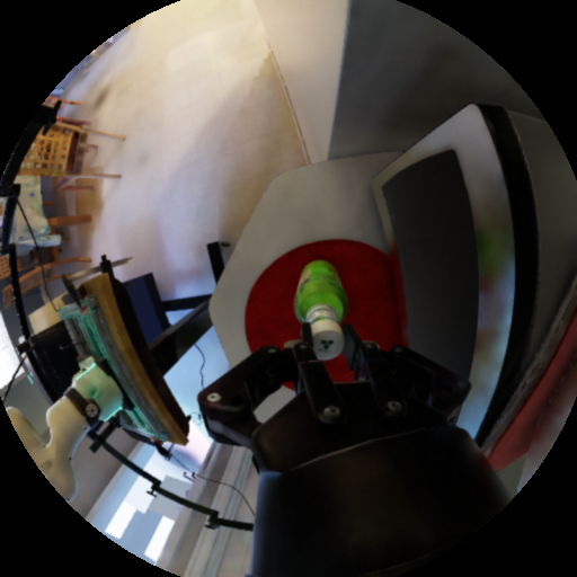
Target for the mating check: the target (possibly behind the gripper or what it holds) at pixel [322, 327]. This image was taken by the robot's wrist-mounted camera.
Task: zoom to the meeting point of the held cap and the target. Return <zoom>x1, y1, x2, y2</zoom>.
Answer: <zoom>250, 270, 370, 390</zoom>
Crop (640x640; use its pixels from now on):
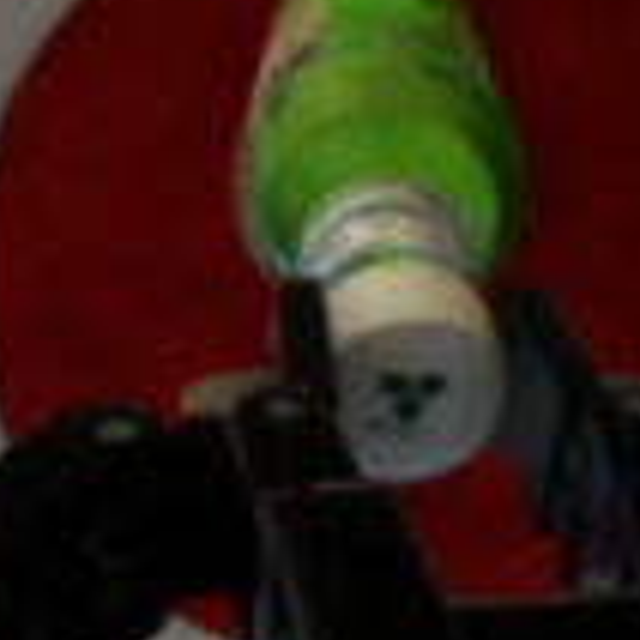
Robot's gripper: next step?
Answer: Swing the held cap's rear end 5.3° to the left and 4.0° toward the viewer, pivoting on its leading end. Shift the held cap 0.0013 m to the left and 0.0054 m away from the viewer. Then guide it straight on.
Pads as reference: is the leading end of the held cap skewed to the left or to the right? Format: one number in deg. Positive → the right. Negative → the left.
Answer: +0.1
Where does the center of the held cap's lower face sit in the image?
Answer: [395, 341]
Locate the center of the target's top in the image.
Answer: [386, 304]
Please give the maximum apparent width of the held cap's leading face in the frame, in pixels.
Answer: 190 px
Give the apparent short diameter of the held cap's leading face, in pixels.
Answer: 157 px
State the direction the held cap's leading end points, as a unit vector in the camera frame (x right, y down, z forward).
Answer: [0.02, -0.34, 0.94]
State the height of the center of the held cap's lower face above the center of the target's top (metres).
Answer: 0.0235 m
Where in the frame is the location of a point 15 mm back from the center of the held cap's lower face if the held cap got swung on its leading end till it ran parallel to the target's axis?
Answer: [398, 390]
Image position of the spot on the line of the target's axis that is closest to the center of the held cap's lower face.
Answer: [389, 371]
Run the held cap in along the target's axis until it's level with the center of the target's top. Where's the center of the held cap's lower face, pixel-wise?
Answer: [391, 277]
